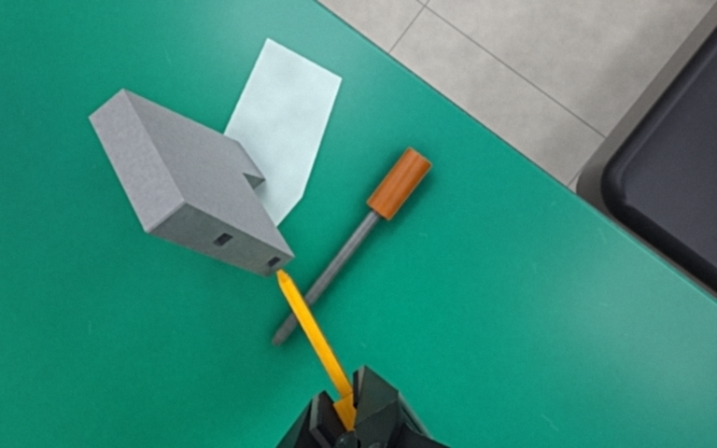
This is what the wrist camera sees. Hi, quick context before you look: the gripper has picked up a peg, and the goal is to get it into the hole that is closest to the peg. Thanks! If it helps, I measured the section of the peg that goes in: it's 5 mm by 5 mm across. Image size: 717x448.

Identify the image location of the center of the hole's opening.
(272, 262)

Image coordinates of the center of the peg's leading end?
(279, 270)

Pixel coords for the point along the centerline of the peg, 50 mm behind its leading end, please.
(343, 384)

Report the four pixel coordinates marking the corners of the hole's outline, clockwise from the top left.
(263, 265), (275, 256), (281, 259), (270, 267)

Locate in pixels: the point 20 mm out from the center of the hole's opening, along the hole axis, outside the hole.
(297, 302)

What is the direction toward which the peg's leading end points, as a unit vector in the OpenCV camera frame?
[-0.51, -0.80, 0.31]

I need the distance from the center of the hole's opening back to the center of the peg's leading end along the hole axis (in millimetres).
5 mm

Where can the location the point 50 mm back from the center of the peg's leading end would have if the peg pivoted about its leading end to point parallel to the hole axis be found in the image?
(346, 381)

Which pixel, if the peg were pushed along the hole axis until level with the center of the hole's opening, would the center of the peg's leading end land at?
(273, 261)

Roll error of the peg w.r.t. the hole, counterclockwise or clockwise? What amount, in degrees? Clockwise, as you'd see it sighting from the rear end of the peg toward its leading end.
Can't tell exactly from this view: somewhere between 35 degrees clockwise and 1 degree counterclockwise. A closer look or another angle would help.

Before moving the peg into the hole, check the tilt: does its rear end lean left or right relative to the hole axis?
left

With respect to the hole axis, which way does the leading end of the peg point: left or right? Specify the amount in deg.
right, 2 degrees

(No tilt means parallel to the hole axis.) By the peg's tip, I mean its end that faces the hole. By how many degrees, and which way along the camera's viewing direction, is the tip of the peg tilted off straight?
6° toward the camera

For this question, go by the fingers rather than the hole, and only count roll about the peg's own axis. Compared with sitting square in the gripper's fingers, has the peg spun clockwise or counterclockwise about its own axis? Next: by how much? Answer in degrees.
Unclear from this view: somewhere between 17 degrees clockwise and 20 degrees counterclockwise. I'd look again from closer, or from another side.
